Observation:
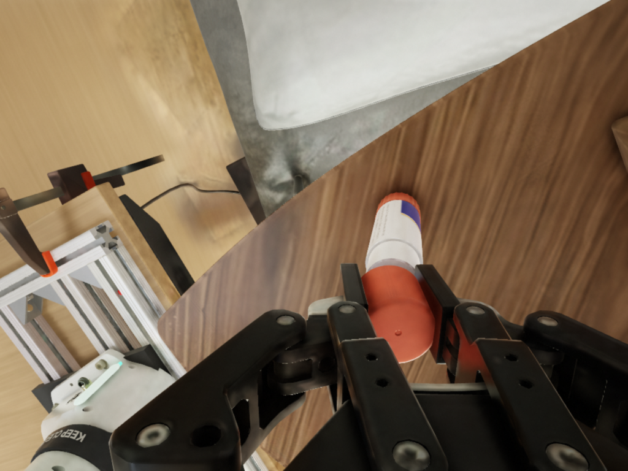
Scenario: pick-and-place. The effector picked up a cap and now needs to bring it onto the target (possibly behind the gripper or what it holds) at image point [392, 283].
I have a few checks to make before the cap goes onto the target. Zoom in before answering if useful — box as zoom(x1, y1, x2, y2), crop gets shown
zoom(320, 230, 440, 350)
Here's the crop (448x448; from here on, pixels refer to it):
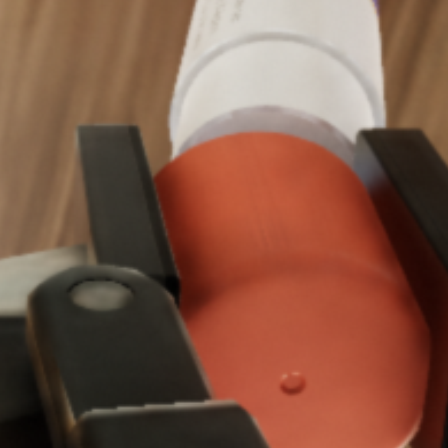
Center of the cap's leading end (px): (251, 243)
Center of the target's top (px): (269, 200)
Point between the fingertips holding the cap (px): (242, 210)
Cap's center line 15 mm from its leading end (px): (273, 319)
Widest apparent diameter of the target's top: 213 px
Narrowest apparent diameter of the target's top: 183 px
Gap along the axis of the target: 8.2 mm
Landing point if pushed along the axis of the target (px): (254, 207)

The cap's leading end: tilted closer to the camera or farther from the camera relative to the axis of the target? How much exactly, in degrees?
0°

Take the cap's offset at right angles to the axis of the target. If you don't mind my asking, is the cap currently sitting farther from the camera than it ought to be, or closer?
farther

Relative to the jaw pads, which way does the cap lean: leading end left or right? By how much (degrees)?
1° right

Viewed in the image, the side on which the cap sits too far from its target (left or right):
Left

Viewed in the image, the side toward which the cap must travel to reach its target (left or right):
Right

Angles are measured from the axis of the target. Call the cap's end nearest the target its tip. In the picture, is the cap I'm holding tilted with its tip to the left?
Yes

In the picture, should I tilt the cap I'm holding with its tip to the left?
No
